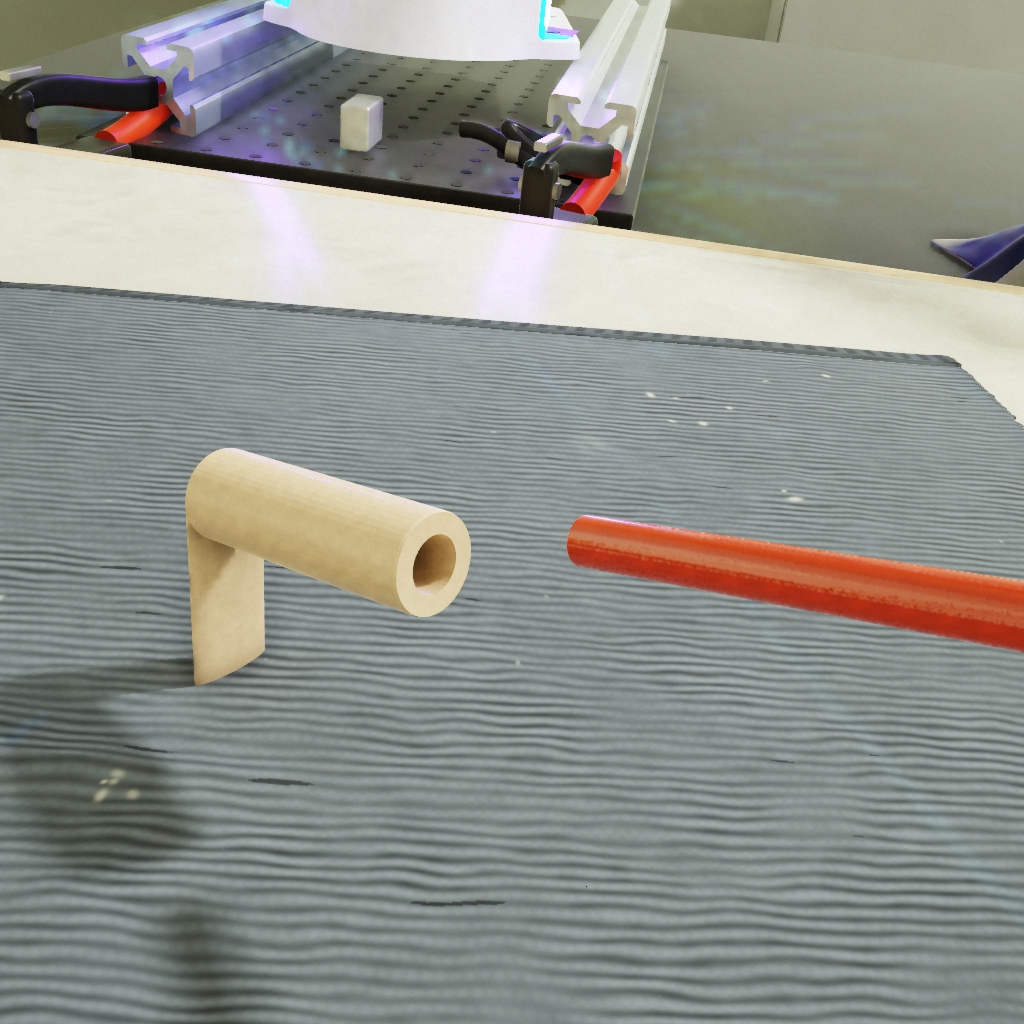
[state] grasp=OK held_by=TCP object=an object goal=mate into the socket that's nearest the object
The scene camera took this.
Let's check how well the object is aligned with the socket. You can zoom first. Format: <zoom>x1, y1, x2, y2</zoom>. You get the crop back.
<zoom>200, 240, 710, 750</zoom>
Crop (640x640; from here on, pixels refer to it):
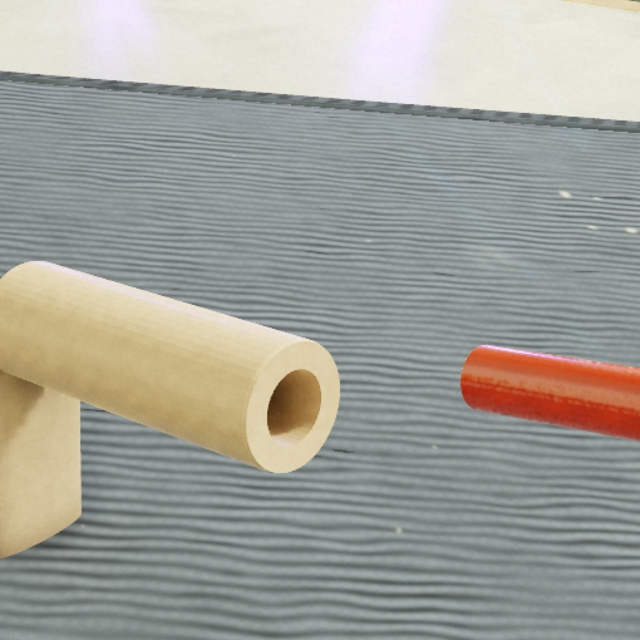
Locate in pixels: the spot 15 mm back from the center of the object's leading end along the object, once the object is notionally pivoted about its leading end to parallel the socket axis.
(596, 410)
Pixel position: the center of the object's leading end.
(481, 377)
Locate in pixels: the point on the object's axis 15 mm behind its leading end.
(589, 396)
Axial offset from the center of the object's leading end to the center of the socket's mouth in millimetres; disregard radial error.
22 mm
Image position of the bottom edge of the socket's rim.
(282, 445)
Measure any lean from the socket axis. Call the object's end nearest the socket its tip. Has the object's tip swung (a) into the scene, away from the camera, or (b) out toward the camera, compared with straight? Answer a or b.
a
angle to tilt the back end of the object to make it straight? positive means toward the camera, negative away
-7°
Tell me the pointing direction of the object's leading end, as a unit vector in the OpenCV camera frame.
[-0.71, -0.11, 0.70]
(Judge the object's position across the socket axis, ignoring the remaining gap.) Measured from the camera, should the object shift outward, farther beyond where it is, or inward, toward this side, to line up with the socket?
Inward
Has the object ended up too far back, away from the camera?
Yes
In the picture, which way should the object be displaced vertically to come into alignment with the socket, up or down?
Down
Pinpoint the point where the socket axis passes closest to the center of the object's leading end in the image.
(439, 456)
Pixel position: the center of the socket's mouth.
(294, 407)
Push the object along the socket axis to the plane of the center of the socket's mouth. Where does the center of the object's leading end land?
(336, 335)
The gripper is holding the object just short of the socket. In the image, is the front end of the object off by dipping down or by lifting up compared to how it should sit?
down
